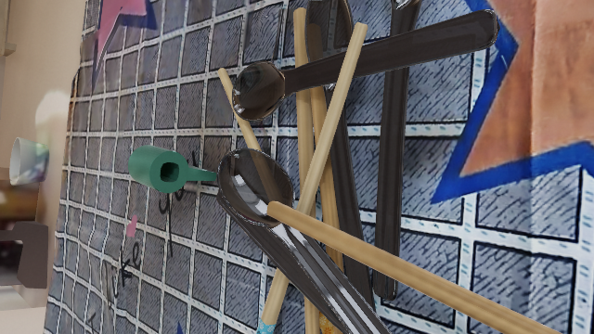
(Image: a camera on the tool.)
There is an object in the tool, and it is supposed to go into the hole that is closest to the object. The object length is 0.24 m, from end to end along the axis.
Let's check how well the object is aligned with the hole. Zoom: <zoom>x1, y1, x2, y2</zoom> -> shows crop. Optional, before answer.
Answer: <zoom>100, 20, 350, 270</zoom>
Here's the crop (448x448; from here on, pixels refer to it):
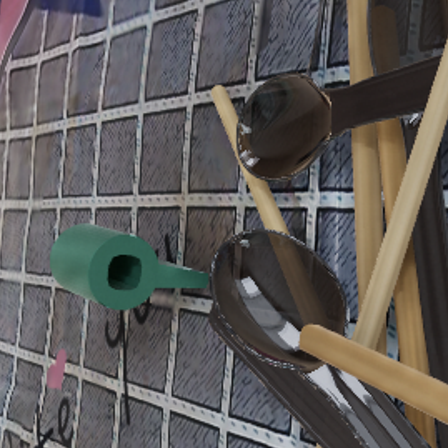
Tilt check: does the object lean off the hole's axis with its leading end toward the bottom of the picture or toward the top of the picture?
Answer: up
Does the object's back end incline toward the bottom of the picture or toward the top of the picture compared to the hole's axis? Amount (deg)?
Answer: 4 deg down
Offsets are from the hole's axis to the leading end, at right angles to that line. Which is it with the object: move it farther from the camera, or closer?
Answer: Move it closer to the camera, 2.7 mm.
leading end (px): (309, 337)
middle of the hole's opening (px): (124, 272)
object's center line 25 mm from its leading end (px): (363, 363)
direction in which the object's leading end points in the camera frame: [-0.57, -0.20, 0.80]
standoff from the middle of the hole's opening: 110.2 mm
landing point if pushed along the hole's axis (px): (131, 275)
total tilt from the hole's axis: 4 deg
